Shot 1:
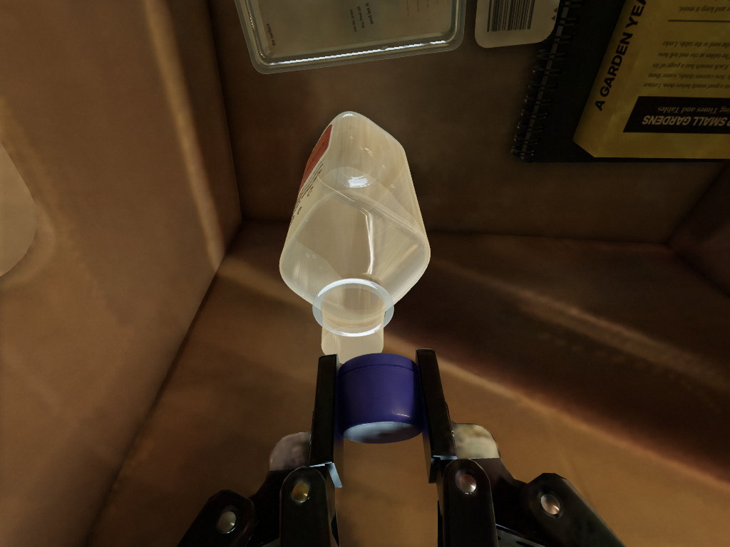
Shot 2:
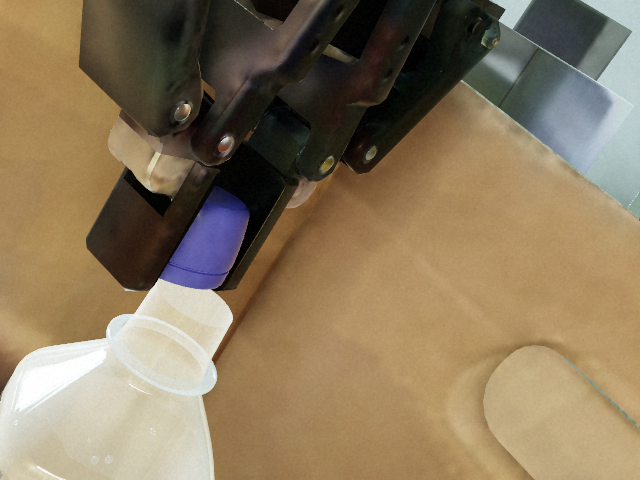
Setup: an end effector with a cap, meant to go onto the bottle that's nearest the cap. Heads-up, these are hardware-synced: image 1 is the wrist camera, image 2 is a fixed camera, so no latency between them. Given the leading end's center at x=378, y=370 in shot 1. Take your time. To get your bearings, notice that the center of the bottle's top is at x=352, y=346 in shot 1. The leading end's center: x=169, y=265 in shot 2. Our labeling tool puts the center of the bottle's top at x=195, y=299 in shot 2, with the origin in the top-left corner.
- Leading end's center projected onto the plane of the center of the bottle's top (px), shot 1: x=377, y=355
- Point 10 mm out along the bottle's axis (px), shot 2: x=213, y=270
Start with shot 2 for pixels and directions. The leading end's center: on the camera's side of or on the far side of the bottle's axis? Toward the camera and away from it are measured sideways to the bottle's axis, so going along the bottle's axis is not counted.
Camera's side
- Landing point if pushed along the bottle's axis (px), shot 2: x=158, y=284
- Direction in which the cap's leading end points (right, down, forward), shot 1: [-0.03, -0.77, 0.64]
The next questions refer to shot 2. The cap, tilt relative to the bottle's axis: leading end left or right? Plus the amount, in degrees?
Right, 9°
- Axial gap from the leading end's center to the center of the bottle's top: 6.4 mm
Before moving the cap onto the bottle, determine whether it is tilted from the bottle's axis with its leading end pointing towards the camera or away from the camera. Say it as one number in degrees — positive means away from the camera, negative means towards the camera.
-6
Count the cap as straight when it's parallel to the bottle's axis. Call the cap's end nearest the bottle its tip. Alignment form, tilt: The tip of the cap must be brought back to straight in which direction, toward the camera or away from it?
The tip must be brought back 6° away from the camera.
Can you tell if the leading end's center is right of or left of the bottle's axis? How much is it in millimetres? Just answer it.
Left, 10.5 mm
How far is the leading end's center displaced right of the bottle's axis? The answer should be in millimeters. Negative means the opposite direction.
-10.5
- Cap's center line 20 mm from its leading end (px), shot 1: x=381, y=427
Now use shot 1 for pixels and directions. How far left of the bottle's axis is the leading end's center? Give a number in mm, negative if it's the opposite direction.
-9.2
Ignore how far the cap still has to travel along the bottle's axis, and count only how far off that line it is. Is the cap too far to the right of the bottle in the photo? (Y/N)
Y
